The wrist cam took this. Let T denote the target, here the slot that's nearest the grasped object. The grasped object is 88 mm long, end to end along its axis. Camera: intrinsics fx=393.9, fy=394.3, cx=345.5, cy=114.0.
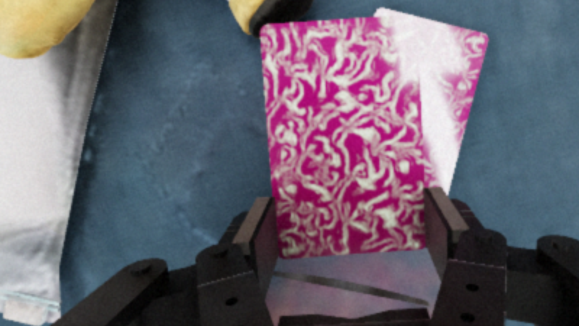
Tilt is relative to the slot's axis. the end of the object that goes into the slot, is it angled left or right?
right
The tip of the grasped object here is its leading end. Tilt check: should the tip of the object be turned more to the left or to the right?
left
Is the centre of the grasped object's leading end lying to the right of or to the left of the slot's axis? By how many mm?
0 mm
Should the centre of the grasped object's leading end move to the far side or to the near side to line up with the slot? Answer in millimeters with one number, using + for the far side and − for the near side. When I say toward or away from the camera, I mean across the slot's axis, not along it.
-1
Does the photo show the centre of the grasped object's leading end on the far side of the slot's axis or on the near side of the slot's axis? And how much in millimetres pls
Far side, 1 mm
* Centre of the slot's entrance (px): (347, 285)
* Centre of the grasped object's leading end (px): (352, 254)
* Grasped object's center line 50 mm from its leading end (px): (344, 123)
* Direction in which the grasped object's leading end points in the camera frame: [0.06, 0.99, 0.08]
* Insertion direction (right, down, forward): [-0.20, 0.98, 0.08]
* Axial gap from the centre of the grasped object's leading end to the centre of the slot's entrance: 12 mm
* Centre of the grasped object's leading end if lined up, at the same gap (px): (353, 255)
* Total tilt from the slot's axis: 15°
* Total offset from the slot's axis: 1 mm
